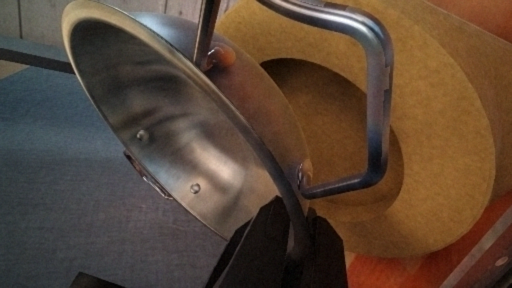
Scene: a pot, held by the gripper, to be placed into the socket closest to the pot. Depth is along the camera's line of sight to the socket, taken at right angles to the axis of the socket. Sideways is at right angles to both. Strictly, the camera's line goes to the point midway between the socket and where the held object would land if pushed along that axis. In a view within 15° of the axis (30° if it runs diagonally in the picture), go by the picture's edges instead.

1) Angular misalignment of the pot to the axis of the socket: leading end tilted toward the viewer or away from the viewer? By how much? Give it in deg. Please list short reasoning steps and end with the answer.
Leading end at (234, 112)
30 mm back along its center line: (175, 163)
If it were straight, that would be at (172, 156)
The difference has a component of 2.5 px away from the viewer
At about 1.12 px/mm, that's 2.5 / 1.12 = 2.2 mm
Its rear end leans asin(2.2 / 30) = 4° that way, so its leading end points toward the viewer
Answer: Toward, 4°
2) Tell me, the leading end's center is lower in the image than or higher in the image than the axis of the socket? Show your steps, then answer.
Leading end at (234, 112), socket at (300, 150)
Gap along the axis ≈ 16.5 mm
Pushed straight in, it lands at (260, 93)
Its miss has a component of 68.9 px toward the top of the picture
Scale that way ≈ 2.33 px/mm
Offset = 68.9 / 2.33 = 29.6 mm
Answer: Higher
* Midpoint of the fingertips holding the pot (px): (284, 214)
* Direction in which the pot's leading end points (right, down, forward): [0.60, -0.62, 0.50]
